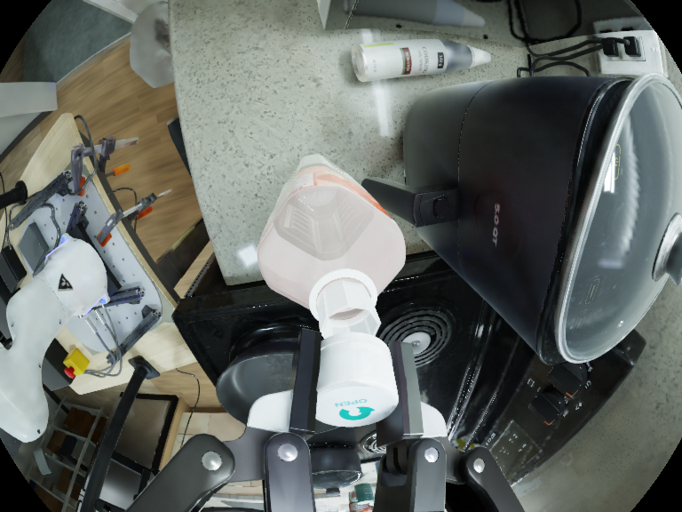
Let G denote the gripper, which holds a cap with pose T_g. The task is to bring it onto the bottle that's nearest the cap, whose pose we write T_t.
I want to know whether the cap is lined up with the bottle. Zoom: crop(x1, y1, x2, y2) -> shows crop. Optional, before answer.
crop(260, 300, 420, 460)
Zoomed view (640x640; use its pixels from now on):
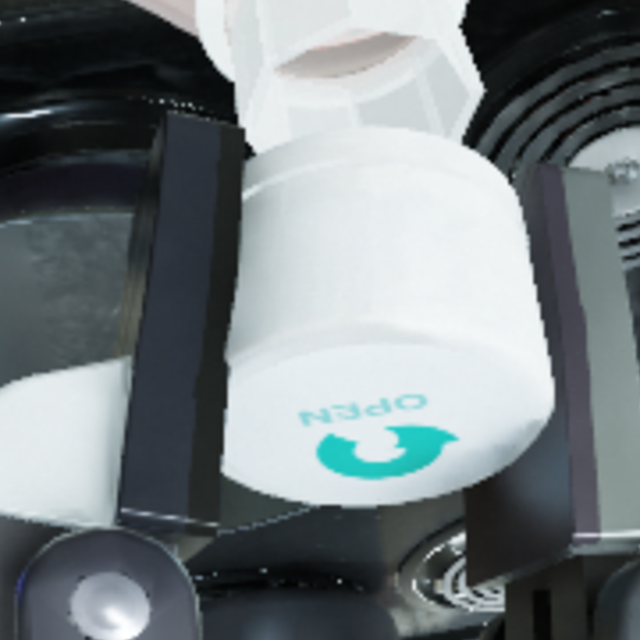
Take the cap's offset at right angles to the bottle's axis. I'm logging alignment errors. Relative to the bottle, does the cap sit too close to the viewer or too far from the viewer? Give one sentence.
It sits too far from the viewer.
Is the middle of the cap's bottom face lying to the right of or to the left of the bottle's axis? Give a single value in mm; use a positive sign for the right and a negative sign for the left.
-3.0
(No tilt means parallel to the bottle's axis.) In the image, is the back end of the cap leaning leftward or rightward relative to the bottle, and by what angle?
Leftward, 4°
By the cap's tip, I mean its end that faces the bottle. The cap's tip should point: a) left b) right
a
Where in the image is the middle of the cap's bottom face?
x=360, y=241
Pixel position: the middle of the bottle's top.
x=363, y=112
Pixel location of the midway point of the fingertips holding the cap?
x=364, y=189
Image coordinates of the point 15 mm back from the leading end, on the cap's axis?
x=374, y=369
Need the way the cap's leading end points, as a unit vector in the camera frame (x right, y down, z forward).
[-0.05, -0.45, 0.89]
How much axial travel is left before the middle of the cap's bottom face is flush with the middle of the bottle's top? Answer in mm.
13.4 mm
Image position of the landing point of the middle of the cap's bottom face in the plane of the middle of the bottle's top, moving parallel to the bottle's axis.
x=341, y=147
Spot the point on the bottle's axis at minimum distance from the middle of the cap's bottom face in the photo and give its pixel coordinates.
x=385, y=205
